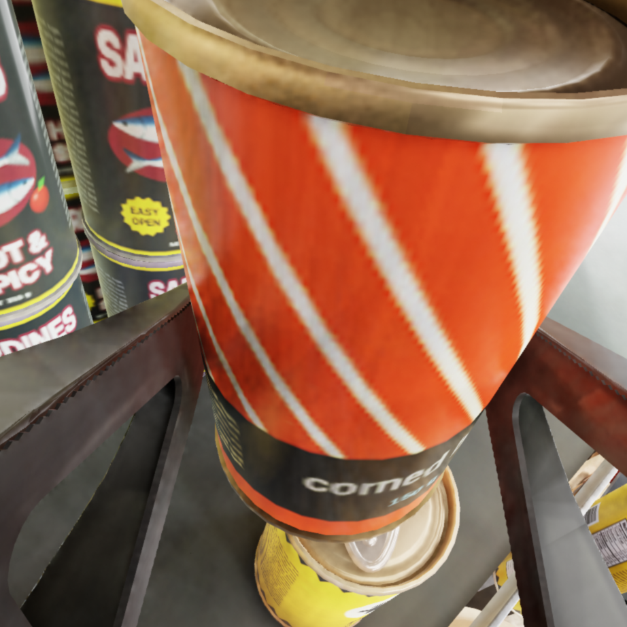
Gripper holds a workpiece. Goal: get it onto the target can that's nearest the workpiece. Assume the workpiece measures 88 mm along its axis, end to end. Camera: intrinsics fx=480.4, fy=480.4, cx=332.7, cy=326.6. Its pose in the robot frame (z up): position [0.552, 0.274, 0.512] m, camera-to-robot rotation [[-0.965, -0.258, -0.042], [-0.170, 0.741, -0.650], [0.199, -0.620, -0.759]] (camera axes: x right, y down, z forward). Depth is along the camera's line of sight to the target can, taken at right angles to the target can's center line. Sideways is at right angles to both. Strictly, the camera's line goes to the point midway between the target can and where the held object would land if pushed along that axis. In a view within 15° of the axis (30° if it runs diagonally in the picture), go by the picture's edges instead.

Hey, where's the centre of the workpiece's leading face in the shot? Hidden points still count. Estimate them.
(333, 422)
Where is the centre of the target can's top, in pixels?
(371, 488)
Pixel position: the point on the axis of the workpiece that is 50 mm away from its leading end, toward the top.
(363, 264)
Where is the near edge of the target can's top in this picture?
(325, 577)
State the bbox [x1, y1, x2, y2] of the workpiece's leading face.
[216, 333, 447, 543]
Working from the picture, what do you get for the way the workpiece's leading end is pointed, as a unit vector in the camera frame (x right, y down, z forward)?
[-0.09, 0.63, 0.77]
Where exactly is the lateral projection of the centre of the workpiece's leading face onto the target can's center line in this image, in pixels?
(407, 437)
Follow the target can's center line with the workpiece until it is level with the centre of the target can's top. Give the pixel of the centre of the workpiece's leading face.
(310, 476)
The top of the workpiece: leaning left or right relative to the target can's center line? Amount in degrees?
Left, 6°
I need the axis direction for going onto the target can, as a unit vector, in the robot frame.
[0.00, 0.00, -1.00]
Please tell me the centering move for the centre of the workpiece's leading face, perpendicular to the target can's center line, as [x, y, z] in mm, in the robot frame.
[-17.8, -1.0, 0.0]
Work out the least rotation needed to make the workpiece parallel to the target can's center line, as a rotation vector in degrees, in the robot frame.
[1, -6, 0]
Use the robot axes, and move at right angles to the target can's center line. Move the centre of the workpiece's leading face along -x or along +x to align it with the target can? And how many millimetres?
-x, 17.8 mm
